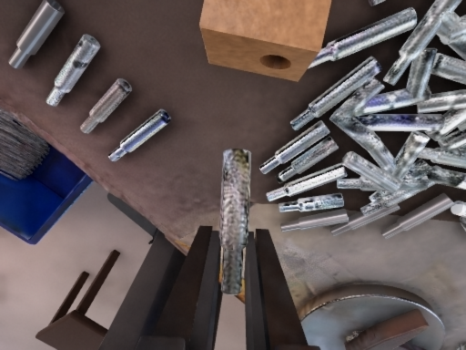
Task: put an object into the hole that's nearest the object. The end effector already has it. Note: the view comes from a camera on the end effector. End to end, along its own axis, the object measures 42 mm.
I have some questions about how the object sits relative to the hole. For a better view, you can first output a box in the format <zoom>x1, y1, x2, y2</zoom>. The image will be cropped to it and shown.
<zoom>110, 40, 380, 310</zoom>
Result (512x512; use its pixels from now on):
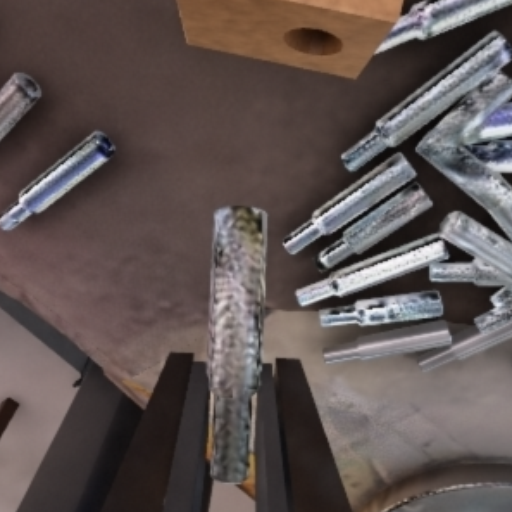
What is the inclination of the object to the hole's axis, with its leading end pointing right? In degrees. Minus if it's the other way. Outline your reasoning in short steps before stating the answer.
Leading end at [240, 212]
30 mm back along its center line: [232, 397]
If it were straight, that would be at [204, 387]
The difference has a component of 30.2 px right
At about 6.12 px/mm, that's 30.2 / 6.12 = 4.9 mm
Its back end leans asin(4.9 / 30) = 9° that way, so its leading end points left
Answer: -9
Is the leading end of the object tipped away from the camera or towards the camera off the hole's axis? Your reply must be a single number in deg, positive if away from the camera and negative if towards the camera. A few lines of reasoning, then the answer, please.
If it were straight, the object would be seen about 87° from end-on
It's seen about 77° from end-on
Its back end leans 87 - 77 = 10° towards the camera, so its leading end points away from the camera
Answer: +10
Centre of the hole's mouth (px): [312, 42]
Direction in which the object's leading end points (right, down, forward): [0.04, -0.99, 0.14]
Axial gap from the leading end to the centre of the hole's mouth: 29.0 mm
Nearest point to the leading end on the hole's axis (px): [275, 218]
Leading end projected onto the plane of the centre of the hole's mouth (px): [276, 39]
